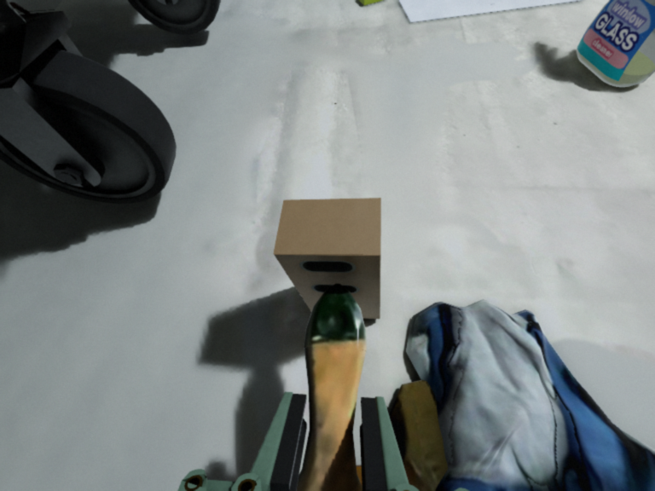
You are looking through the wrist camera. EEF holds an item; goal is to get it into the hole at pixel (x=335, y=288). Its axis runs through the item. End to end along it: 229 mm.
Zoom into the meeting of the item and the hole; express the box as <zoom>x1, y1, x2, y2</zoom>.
<zoom>200, 221, 470, 491</zoom>
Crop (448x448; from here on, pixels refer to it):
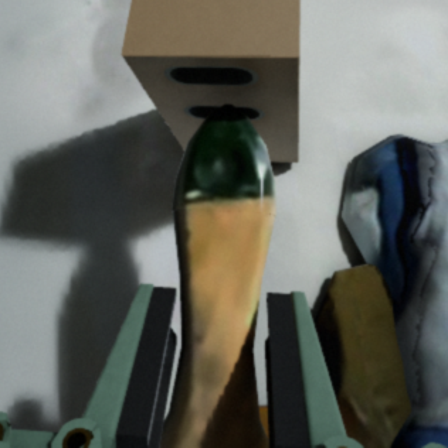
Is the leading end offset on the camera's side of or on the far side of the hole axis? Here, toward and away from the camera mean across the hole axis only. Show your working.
Leading end at (228, 105), hole at (223, 113)
Gap along the axis ≈ 4.2 mm
Pushed straight in, it lands at (229, 95)
Its miss has a component of 17.5 px towards the camera
Scale that way ≈ 0.88 px/mm
Offset = 17.5 / 0.88 = 19.9 mm
Final answer: Camera's side
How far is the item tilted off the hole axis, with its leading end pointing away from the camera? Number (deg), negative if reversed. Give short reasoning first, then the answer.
If it were straight, the item would be seen about 69° from end-on
It's seen about 70° from end-on
Its rear end leans 70 - 69 = 1° away from the camera, so its leading end points towards the camera
Final answer: -1
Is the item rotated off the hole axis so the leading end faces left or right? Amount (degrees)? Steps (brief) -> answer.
Leading end at (228, 105)
50 mm back along its center line: (222, 240)
If it were straight, that would be at (218, 240)
The difference has a component of 3.8 px right
At about 2.87 px/mm, that's 3.8 / 2.87 = 1.3 mm
Its rear end leans asin(1.3 / 50) = 1° that way, so its leading end points left
Final answer: Left, 1 deg
